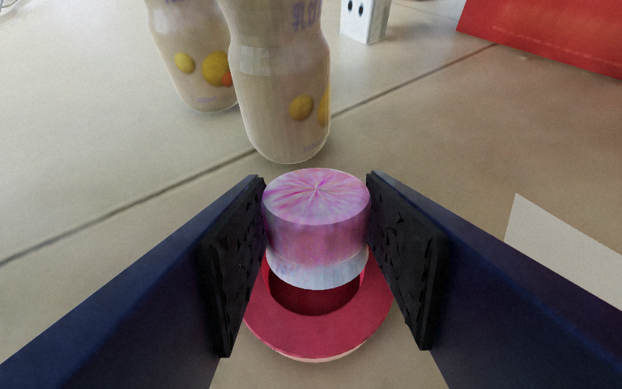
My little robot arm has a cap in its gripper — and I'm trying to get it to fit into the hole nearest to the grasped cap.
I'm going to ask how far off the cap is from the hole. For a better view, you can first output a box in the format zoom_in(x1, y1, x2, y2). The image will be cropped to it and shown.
zoom_in(240, 180, 430, 370)
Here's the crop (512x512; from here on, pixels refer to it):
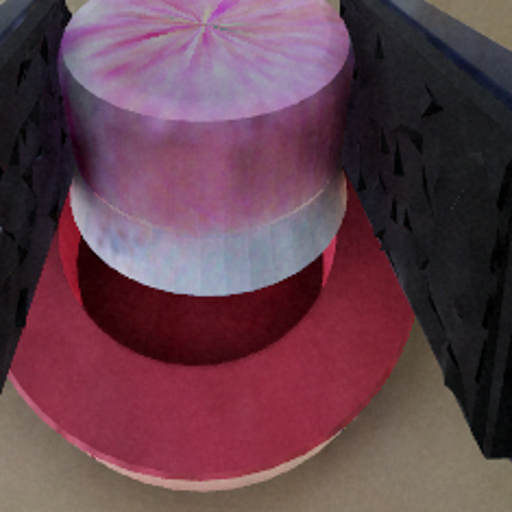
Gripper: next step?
Tilt the cap's rear end 19.2° towards the camera, pivoting on its leading end. Shift the cap 2.0 mm left and 1.8 mm towards the camera. Then slide it straight in.
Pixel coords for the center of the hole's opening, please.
(196, 214)
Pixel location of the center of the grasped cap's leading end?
(207, 176)
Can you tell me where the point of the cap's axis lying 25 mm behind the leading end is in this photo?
(205, 26)
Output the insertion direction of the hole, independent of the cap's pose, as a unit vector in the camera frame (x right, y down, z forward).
[0.04, 0.62, 0.78]
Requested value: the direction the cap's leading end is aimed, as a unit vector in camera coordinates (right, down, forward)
[0.02, 0.84, 0.54]
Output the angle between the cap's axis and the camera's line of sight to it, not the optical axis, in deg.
45.4°
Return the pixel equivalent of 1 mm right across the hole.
6.6
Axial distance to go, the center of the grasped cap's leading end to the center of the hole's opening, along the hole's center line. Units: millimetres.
8.6 mm
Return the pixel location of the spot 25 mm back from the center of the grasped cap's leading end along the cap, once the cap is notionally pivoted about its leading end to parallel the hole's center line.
(203, 75)
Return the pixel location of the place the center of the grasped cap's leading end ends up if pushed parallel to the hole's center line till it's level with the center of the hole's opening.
(209, 202)
